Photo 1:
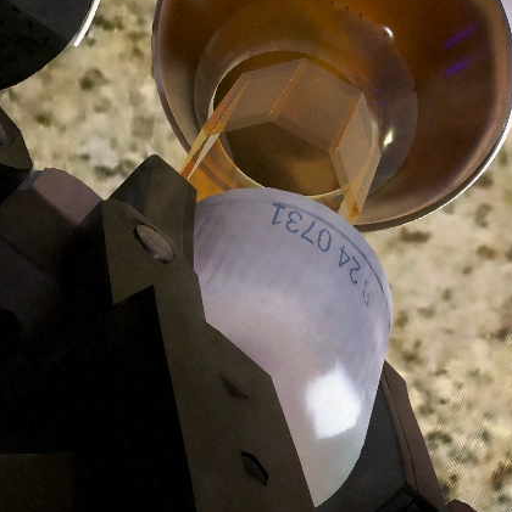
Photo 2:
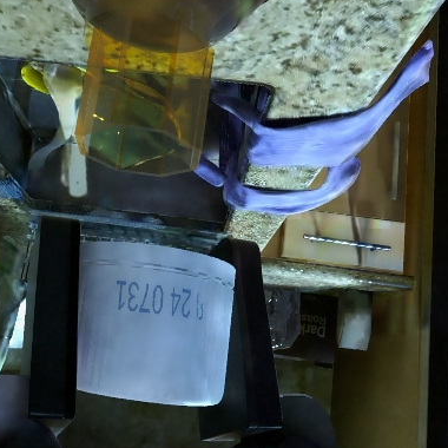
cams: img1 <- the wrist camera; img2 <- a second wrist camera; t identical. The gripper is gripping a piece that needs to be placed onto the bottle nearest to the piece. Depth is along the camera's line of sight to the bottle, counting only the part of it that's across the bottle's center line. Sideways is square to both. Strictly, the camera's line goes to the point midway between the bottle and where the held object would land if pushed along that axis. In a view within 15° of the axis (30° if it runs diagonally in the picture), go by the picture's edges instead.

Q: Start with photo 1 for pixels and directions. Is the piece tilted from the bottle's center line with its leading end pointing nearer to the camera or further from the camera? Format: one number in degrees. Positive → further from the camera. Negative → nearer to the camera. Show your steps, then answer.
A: Leading end at (266,301)
10 mm back along its center line: (247,344)
If it were straight, that would be at (247,343)
The difference has a component of 1.3 px further from the camera
At about 7.33 px/mm, that's 1.3 / 7.33 = 0.2 mm
Its back end leans asin(0.2 / 10) = 1° that way, so its leading end points nearer to the camera
Final answer: -1

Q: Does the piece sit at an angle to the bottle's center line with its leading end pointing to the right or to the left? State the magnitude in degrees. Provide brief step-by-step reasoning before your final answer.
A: Leading end at (266,301)
10 mm back along its center line: (247,344)
If it were straight, that would be at (247,343)
The difference has a component of 0.9 px to the right
At about 8.8 px/mm, that's 0.9 / 8.8 = 0.1 mm
Its back end leans asin(0.1 / 10) = 1° that way, so its leading end points to the left
Final answer: Left, 1°

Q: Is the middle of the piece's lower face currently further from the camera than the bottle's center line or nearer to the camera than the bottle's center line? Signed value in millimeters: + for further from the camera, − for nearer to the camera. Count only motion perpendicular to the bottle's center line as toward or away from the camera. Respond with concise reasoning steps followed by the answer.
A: Photo 1: leading end at (266,301), bottle at (264,200)
Photo 2: leading end at (155,260), bottle at (138,153)
Let g be the gap along the axis, d the offset away from photo 1's camera, and s the offset to the right in photo 1
s ≈ 6.2 mm
In photo 1 it looks 10.7 mm out along the axis: 0.46 g + 0.89 d - 0.04 s = 10.7
In photo 2 it looks 19.2 mm out along the axis: 0.93 g + 0.37 d - 0.05 s = 19.2
Solving: g = 20.2 mm, d = 1.8 mm
Final answer: 1.8
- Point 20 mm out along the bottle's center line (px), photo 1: (227,265)
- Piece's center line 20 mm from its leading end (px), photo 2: (140,367)
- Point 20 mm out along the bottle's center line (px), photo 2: (122,252)
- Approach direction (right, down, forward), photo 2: [0.14, -0.97, 0.21]
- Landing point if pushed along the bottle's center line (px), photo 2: (169,160)
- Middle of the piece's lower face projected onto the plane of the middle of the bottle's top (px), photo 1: (299,231)
